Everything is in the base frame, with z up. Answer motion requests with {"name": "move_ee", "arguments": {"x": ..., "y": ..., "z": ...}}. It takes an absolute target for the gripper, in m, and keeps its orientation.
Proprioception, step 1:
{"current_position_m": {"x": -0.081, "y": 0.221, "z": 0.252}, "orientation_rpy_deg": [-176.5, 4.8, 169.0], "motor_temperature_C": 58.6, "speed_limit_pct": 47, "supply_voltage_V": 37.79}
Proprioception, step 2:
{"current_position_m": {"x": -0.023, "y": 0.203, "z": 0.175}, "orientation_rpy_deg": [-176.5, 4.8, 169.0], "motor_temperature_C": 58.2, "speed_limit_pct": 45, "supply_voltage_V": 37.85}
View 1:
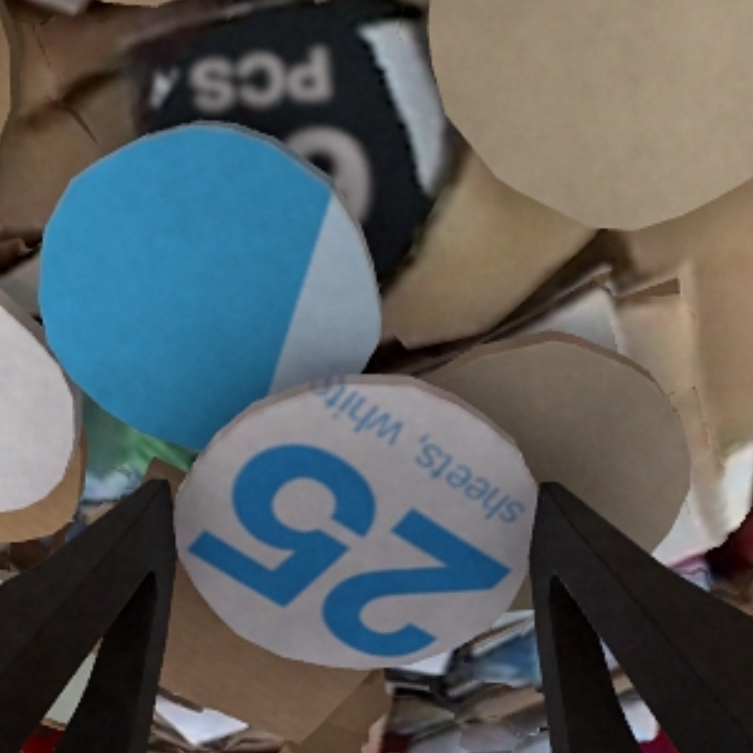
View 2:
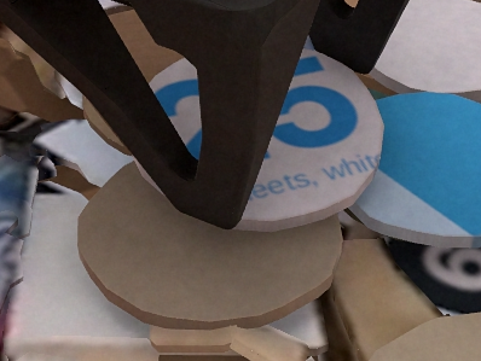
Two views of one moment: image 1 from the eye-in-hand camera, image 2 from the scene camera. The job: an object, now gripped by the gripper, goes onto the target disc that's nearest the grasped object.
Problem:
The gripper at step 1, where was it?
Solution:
{"x": -0.081, "y": 0.221, "z": 0.252}
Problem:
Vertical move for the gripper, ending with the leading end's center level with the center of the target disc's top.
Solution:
{"name": "move_ee", "arguments": {"x": -0.023, "y": 0.203, "z": 0.171}}
